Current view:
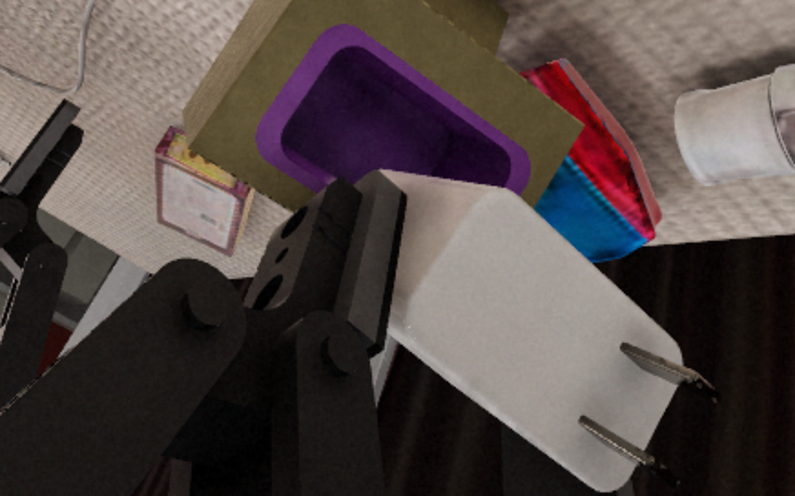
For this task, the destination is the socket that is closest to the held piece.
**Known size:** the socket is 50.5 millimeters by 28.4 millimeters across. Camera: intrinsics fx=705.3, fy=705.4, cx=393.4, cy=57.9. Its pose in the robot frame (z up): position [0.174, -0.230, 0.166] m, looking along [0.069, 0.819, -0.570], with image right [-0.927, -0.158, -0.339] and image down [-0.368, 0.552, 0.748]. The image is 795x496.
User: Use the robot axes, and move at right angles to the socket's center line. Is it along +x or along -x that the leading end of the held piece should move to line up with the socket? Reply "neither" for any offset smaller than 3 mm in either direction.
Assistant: +x

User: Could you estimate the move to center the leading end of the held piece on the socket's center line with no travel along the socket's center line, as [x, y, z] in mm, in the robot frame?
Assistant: [11.4, -15.6, -17.2]

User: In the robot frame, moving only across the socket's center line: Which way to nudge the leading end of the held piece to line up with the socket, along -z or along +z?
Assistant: -z

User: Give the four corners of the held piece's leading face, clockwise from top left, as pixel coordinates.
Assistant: (376, 158), (528, 292), (464, 394), (298, 261)

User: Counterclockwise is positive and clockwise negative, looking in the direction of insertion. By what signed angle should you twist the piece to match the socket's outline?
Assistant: +7°

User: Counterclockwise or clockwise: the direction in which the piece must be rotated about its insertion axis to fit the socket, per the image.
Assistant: counterclockwise

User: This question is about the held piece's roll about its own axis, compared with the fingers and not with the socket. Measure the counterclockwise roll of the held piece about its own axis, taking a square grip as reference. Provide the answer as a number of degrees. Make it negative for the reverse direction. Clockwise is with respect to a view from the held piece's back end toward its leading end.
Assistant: 0

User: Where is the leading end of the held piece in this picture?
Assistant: (420, 277)

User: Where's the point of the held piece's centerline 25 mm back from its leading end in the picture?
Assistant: (478, 304)

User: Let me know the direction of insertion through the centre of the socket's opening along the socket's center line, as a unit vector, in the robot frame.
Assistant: [0.37, 0.80, -0.48]

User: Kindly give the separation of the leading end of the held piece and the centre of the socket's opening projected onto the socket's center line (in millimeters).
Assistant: 5.5

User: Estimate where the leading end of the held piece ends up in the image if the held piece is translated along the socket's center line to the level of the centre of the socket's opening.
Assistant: (412, 268)

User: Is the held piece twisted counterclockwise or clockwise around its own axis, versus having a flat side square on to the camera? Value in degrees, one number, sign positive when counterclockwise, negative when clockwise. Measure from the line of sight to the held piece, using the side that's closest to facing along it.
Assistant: -13

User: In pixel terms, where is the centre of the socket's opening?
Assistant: (402, 154)

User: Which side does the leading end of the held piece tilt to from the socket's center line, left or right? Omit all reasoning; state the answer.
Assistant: left

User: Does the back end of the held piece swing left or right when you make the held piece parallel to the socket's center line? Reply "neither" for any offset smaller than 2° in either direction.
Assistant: left

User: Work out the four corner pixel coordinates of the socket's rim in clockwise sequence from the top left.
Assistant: (346, 35), (520, 160), (453, 266), (269, 147)

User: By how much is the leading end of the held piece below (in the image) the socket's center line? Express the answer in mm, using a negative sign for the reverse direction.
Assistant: 25.8

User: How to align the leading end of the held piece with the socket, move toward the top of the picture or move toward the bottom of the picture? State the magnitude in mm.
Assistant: 25.8 mm up

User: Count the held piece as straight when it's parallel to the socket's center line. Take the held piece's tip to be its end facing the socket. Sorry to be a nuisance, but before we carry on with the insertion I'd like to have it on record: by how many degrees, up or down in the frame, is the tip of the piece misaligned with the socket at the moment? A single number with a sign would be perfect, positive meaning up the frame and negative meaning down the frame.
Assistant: -8°
